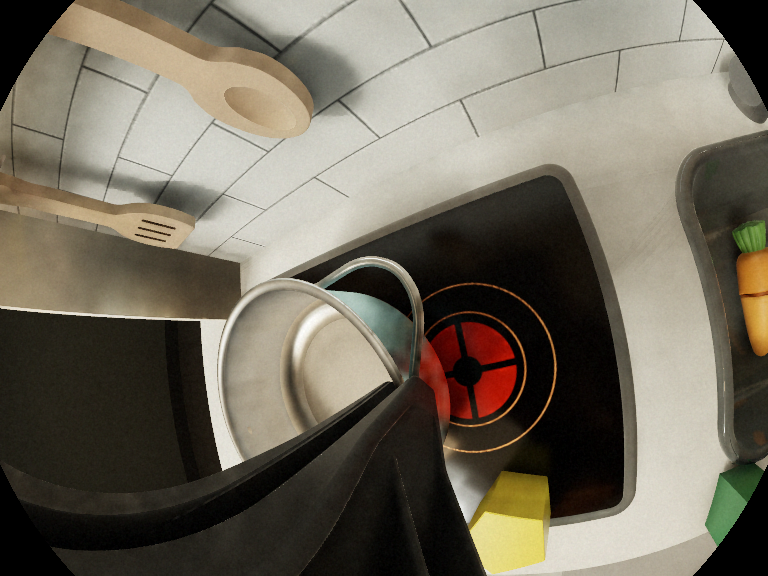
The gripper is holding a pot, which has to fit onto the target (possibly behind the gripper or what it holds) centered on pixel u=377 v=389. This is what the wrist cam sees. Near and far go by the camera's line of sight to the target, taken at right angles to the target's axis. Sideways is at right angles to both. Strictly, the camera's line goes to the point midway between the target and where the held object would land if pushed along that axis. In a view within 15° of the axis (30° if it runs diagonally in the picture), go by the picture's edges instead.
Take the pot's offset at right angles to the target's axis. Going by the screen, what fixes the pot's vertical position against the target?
Bring it lower
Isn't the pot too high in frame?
Yes
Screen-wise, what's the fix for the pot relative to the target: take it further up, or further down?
Take it further down on the screen.
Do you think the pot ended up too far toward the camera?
No
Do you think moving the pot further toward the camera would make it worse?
No
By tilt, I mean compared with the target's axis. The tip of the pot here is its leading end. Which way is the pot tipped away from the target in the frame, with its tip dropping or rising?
rising
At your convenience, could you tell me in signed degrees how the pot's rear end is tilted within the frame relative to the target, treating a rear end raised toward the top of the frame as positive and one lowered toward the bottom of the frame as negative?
-6°
